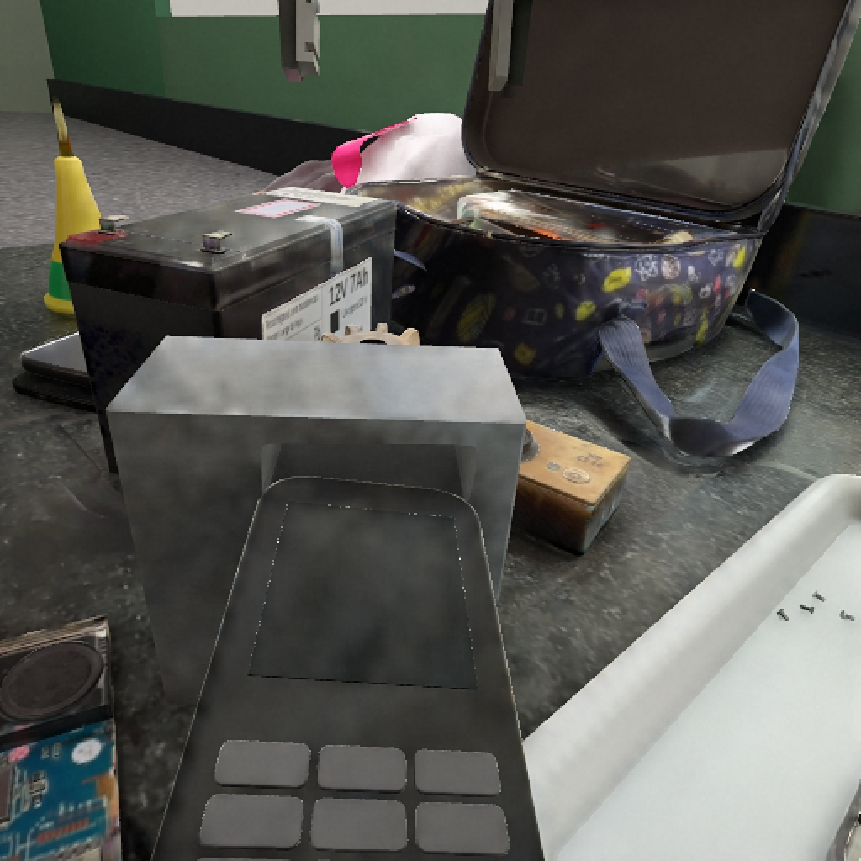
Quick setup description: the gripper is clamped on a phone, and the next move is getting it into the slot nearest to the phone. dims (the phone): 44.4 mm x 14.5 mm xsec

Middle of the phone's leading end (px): [369, 505]
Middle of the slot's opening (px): [369, 474]
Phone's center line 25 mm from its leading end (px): [365, 588]
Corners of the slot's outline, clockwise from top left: [258, 439], [478, 445], [470, 509], [263, 505]
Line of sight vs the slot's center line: 33 degrees
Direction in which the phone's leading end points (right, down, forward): [-0.06, -0.49, 0.87]
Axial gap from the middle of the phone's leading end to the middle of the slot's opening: 7.3 mm
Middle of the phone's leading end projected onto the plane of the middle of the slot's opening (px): [370, 486]
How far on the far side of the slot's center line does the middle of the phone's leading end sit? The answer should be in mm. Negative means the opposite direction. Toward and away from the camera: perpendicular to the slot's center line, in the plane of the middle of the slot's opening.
3.1
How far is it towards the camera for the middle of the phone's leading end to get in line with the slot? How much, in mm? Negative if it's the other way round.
3.1
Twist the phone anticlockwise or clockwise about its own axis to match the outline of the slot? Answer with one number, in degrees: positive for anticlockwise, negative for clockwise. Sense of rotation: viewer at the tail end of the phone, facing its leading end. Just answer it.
7
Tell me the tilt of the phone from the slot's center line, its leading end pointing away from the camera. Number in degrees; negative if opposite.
0
